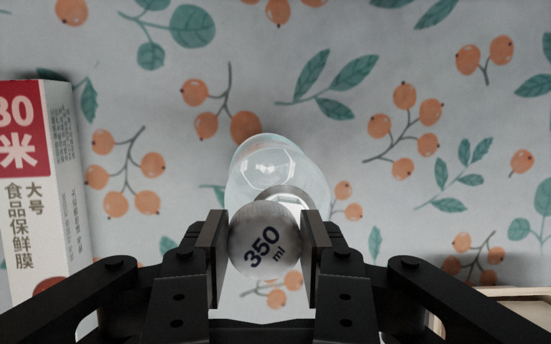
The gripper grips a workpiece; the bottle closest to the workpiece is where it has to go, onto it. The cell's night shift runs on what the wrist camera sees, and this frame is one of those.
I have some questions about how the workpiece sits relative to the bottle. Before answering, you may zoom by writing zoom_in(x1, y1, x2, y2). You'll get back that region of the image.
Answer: zoom_in(180, 140, 350, 310)
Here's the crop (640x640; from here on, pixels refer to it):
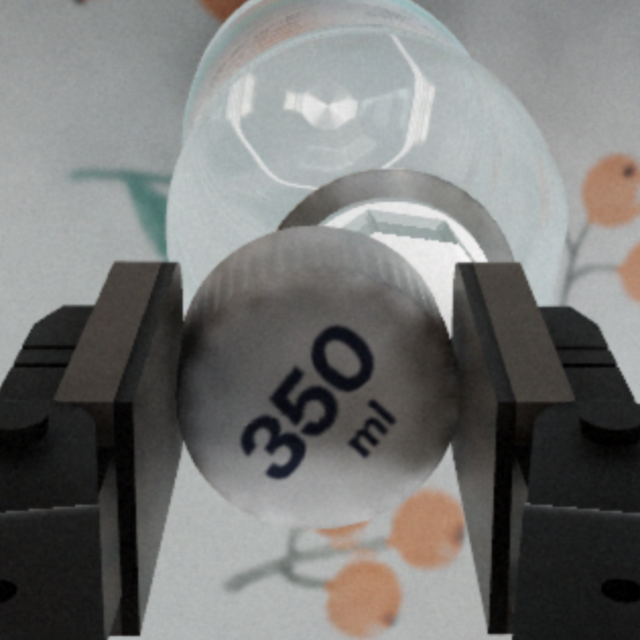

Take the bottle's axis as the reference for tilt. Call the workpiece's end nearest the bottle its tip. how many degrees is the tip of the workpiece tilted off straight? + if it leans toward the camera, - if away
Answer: +4°

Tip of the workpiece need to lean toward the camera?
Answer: No

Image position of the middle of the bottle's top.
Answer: (399, 334)

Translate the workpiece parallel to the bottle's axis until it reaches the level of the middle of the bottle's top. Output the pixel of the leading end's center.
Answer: (312, 344)

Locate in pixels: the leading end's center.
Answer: (312, 349)

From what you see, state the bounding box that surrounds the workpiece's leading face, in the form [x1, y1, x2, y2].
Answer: [179, 225, 443, 469]

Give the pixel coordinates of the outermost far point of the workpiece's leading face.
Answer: (338, 466)

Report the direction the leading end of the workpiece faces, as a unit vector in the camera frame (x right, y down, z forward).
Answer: [-0.09, -0.25, 0.96]

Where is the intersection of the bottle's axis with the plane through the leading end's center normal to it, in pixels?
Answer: (401, 339)

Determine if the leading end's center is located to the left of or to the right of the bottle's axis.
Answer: Left
